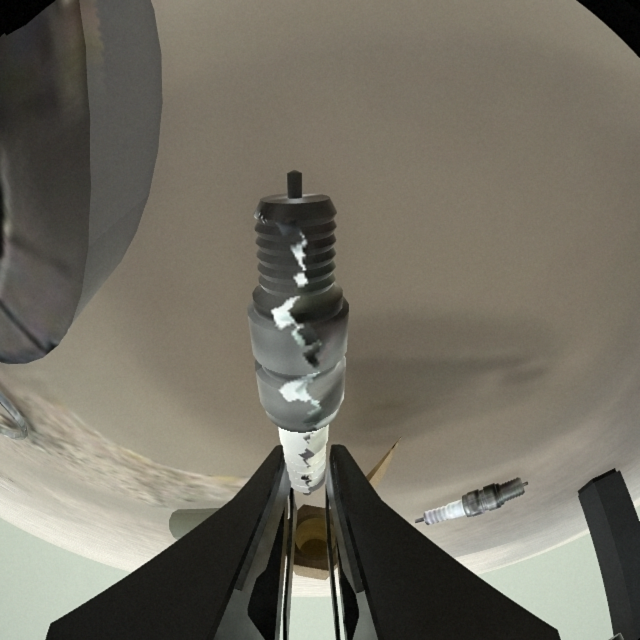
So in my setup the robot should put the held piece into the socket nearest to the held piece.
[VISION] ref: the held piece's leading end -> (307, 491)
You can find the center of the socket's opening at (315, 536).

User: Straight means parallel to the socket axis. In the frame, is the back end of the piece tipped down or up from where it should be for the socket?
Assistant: up
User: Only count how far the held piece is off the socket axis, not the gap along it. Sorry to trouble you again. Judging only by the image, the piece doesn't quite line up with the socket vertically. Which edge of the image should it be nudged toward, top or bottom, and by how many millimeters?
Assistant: Bottom, 12 mm
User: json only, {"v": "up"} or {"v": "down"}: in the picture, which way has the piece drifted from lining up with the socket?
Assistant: {"v": "up"}
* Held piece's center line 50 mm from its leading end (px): (300, 368)
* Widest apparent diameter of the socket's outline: 42 px
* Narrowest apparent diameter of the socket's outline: 38 px
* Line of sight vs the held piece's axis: 29°
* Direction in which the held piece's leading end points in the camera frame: [0.00, 0.86, 0.51]
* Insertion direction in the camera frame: [-0.01, 0.77, 0.64]
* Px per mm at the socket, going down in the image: 2.7
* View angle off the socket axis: 12°
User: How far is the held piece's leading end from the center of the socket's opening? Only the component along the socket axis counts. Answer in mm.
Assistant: Hard to tell when looking along the axis: probably 10 to 23 mm. A look from the side would help.
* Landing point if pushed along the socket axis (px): (308, 505)
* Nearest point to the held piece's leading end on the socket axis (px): (316, 527)
